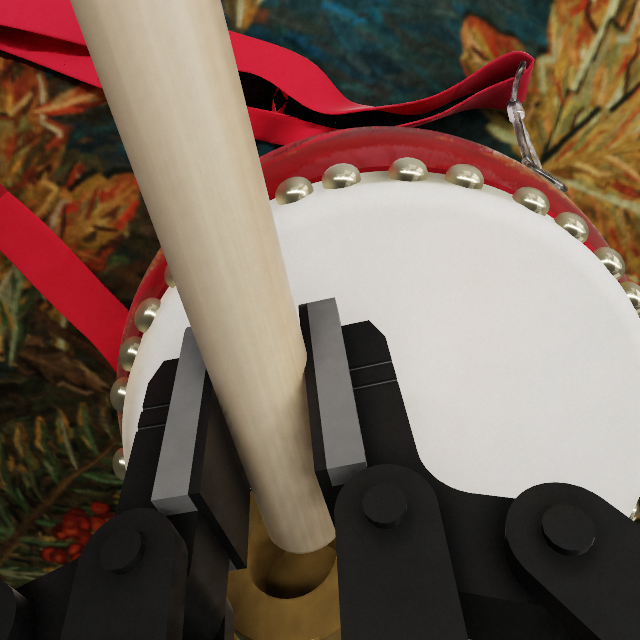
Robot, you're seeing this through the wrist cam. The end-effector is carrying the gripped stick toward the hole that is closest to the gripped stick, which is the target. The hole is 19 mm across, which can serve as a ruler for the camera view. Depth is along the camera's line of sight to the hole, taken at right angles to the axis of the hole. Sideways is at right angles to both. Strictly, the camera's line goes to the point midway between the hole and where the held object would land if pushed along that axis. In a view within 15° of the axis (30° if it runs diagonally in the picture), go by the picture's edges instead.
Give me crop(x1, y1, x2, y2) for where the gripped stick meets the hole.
crop(170, 270, 540, 640)
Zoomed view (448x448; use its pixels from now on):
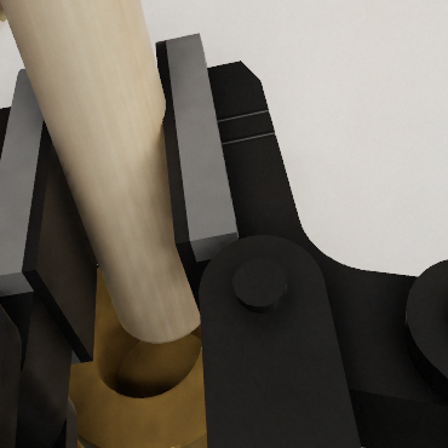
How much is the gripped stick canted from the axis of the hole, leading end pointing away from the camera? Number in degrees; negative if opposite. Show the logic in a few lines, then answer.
Leading end at [166, 306]
30 mm back along its center line: [120, 155]
If it were straight, that would be at [118, 191]
The difference has a component of 36.3 px away from the camera
At about 5.75 px/mm, that's 36.3 / 5.75 = 6.3 mm
Its back end leans asin(6.3 / 30) = 12° that way, so its leading end points toward the camera
=> -12
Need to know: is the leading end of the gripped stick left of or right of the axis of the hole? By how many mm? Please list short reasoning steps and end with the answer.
Leading end at [166, 306], hole at [146, 338]
Gap along the axis ≈ 9.6 mm
Pushed straight in, it lands at [177, 334]
Its miss has a component of 29.9 px right
Scale that way ≈ 6.12 px/mm
Offset = 29.9 / 6.12 = 4.9 mm
=> Right, 4.9 mm
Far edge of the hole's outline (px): [127, 292]
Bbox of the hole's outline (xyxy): [91, 285, 202, 398]
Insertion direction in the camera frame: [0.18, 0.73, 0.66]
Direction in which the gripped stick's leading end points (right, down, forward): [0.20, 0.86, 0.47]
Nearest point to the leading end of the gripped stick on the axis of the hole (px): [133, 310]
